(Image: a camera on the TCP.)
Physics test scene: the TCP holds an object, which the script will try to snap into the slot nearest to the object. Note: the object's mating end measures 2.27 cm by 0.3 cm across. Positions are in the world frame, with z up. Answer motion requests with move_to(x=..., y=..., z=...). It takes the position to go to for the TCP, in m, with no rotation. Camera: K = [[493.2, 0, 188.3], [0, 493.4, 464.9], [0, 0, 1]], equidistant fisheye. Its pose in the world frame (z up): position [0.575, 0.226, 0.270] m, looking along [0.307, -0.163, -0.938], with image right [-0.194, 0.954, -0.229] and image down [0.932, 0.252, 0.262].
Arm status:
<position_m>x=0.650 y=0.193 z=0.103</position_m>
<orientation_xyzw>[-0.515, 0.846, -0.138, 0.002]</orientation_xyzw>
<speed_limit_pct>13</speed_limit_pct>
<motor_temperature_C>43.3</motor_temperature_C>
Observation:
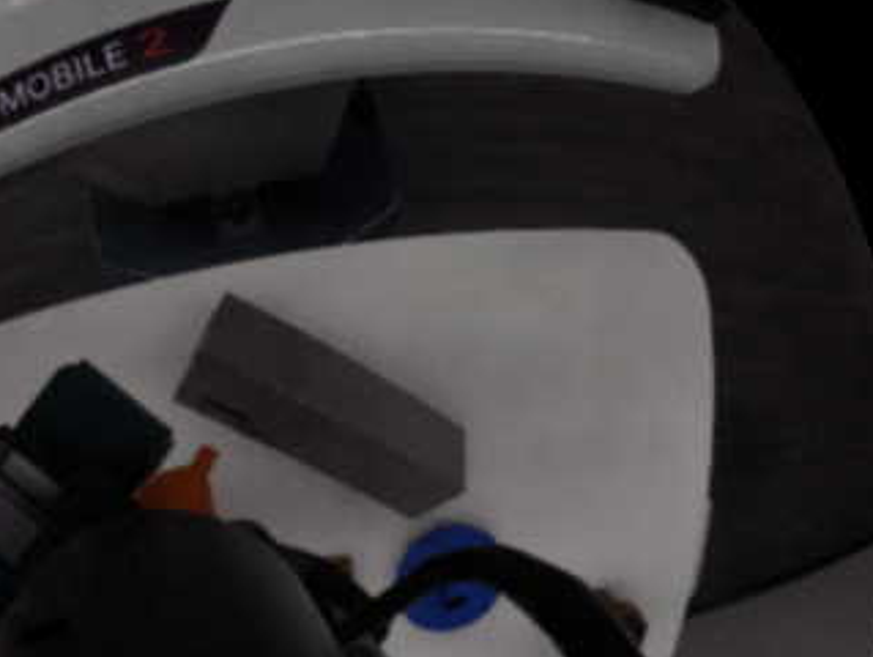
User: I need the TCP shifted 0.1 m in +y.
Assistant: move_to(x=0.650, y=0.293, z=0.103)
